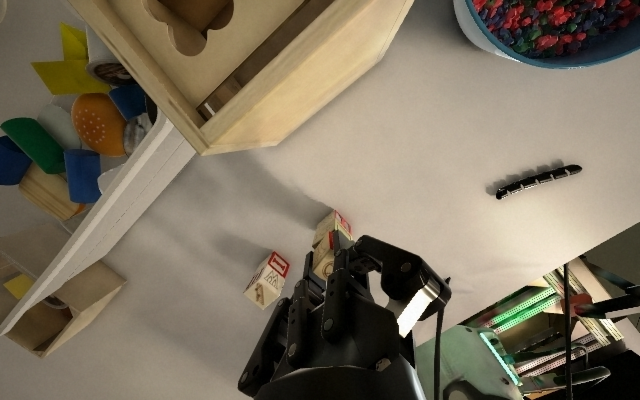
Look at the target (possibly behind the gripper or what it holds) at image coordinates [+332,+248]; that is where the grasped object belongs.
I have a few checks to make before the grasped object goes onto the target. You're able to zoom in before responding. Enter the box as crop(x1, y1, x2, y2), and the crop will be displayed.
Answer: crop(290, 200, 390, 300)
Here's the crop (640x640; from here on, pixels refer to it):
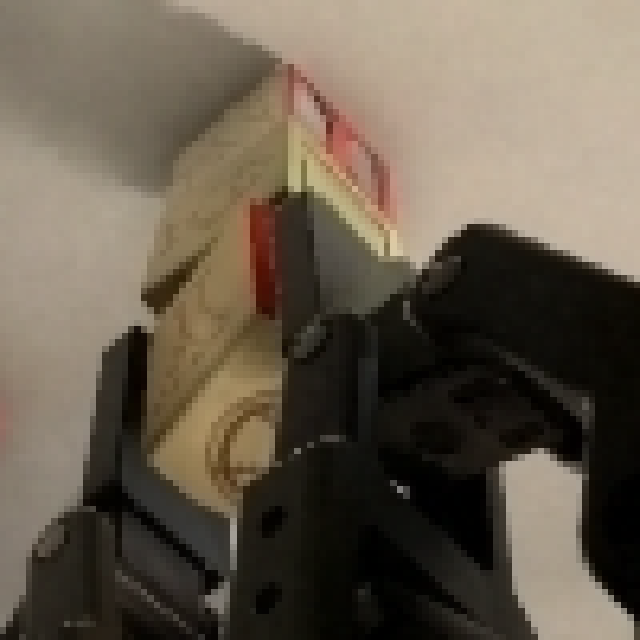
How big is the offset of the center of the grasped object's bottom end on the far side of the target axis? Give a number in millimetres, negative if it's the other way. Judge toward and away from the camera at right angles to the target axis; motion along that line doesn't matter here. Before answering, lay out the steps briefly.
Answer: Leading end at [274, 314], target at [273, 309]
Gap along the axis ≈ 2.3 mm
Pushed straight on, it lands at [274, 307]
Its miss has a component of 2.1 px towards the camera
Scale that way ≈ 5.68 px/mm
Offset = 2.1 / 5.68 = 0.4 mm
Final answer: -0.4
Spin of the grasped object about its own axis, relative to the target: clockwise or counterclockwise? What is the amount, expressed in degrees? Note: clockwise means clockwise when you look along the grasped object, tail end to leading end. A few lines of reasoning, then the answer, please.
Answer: Across its leading end, its midline runs from [193, 268] to [352, 359]
Matched to the target, that would run from [210, 251] to [335, 375]
So it's rolled about 15° counterclockwise
Final answer: counterclockwise, 15°
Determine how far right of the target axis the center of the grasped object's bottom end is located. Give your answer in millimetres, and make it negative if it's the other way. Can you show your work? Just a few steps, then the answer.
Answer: Leading end at [274, 314], target at [273, 309]
Gap along the axis ≈ 2.3 mm
Pushed straight on, it lands at [274, 307]
Its miss has a component of 1.5 px right
Scale that way ≈ 6.41 px/mm
Offset = 1.5 / 6.41 = 0.2 mm
Final answer: 0.2
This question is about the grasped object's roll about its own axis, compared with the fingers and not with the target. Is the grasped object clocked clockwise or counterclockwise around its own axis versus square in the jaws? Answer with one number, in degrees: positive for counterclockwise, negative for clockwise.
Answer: 14
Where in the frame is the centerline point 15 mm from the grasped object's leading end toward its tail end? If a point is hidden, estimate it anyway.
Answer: [279, 373]
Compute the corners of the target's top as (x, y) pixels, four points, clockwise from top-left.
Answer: [135, 299], [286, 183], [412, 319], [260, 427]
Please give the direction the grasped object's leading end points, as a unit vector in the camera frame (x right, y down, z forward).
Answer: [0.01, -0.34, 0.94]
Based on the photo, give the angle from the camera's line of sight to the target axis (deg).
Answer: 30°
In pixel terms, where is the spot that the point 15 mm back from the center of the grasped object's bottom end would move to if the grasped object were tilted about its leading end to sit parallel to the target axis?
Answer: [271, 368]
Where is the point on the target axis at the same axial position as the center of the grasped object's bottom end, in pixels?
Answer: [272, 316]
